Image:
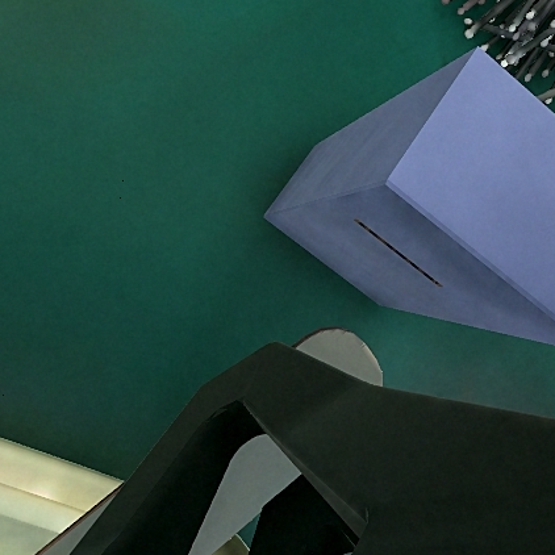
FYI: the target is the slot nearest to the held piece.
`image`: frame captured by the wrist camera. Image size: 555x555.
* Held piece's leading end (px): (369, 350)
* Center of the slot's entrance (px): (398, 253)
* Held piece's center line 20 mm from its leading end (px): (266, 437)
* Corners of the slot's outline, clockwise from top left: (357, 222), (361, 222), (439, 283), (434, 283)
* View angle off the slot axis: 76 degrees

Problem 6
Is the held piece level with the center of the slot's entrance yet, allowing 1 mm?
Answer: No
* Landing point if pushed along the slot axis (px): (426, 260)

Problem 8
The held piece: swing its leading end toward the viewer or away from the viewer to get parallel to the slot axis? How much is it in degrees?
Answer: Toward, 1 degree

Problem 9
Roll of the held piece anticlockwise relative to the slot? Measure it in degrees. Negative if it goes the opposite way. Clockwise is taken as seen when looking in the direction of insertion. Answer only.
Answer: -9

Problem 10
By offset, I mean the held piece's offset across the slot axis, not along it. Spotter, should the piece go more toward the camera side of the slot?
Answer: No

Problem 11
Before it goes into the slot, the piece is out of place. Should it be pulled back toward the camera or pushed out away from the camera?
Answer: Pushed out

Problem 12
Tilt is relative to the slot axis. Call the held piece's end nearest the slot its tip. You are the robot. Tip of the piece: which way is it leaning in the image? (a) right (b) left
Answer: a

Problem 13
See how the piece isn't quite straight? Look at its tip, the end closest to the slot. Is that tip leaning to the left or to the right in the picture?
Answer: Right
